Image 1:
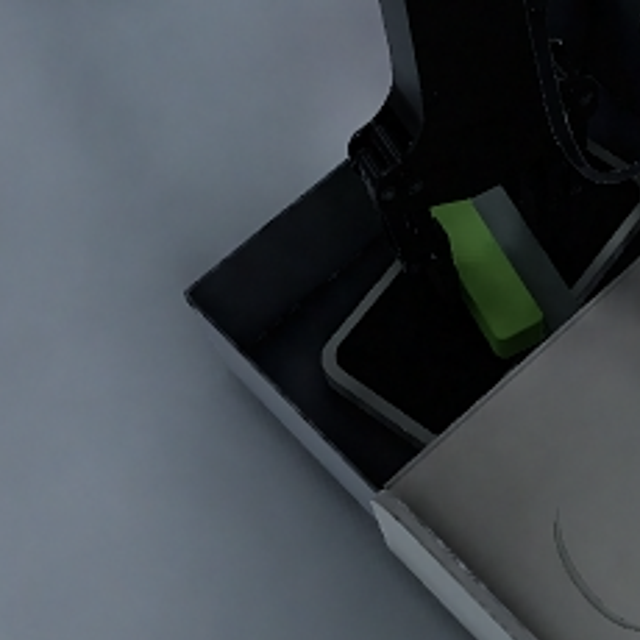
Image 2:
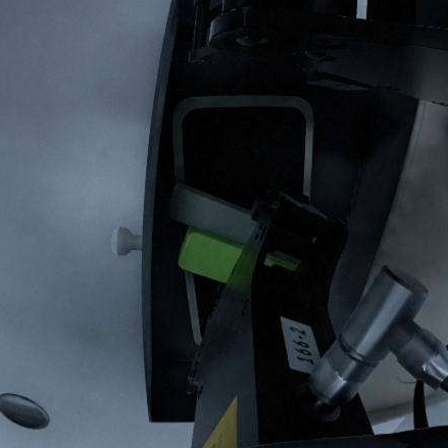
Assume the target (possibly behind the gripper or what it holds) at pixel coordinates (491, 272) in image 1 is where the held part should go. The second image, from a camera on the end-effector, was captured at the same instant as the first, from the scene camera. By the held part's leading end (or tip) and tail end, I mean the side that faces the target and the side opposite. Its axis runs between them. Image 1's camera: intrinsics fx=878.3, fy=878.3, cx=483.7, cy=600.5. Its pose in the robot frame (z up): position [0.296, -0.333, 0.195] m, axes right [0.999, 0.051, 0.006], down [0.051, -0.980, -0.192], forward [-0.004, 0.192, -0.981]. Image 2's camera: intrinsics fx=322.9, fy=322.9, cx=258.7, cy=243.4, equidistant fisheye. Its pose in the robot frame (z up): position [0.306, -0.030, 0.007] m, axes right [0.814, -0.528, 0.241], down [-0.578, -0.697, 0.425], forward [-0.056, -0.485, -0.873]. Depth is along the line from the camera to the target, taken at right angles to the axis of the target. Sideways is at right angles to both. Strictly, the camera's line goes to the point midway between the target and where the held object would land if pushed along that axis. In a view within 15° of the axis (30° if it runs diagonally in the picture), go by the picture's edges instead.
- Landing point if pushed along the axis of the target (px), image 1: (491, 274)

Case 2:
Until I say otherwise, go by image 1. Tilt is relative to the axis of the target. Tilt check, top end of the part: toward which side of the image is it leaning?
Left

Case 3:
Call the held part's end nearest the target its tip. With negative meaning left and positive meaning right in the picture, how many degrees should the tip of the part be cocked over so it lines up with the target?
-3.2°
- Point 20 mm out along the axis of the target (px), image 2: (255, 256)

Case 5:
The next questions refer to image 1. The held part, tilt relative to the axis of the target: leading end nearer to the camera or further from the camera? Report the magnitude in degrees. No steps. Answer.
Nearer, 4.3 degrees
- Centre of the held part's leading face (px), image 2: (251, 246)
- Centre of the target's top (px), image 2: (247, 240)
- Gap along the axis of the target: 7.4 mm
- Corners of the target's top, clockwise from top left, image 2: (170, 97), (316, 96), (299, 335), (195, 351)
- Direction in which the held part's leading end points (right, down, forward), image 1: [0.05, 0.27, 0.96]
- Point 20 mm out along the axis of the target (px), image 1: (492, 245)
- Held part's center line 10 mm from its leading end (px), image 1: (491, 249)
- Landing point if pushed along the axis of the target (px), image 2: (248, 241)
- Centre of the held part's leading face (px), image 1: (492, 264)

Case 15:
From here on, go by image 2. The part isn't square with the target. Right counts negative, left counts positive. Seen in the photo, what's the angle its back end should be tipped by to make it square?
-4.0°
